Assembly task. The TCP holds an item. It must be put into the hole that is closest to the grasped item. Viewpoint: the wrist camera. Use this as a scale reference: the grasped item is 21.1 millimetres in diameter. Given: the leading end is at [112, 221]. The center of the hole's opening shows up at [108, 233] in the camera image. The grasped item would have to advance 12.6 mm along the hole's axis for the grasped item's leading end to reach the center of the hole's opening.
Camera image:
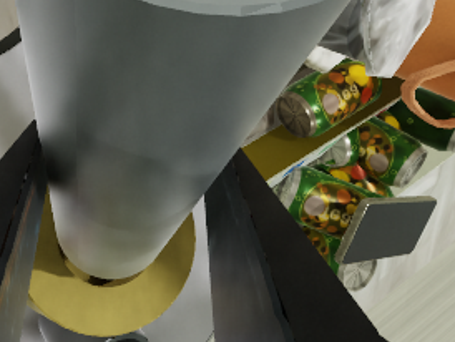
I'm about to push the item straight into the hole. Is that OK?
No. Tilt the item's tail end 10° right and 7° toward the bottom of the picture, pivoting on its leading end. Move the item 2.2 mm right and 1.0 mm toward the bottom of the picture. Then guide it straight in.
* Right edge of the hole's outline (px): [157, 234]
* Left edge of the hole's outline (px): [56, 231]
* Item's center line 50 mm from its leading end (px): [141, 99]
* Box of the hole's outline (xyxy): [56, 182, 157, 287]
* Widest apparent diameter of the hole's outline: 105 px
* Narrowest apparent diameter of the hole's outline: 100 px
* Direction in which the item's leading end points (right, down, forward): [-0.11, 0.44, 0.89]
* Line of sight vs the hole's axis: 14°
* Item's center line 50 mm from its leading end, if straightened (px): [228, 165]
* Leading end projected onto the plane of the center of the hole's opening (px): [98, 228]
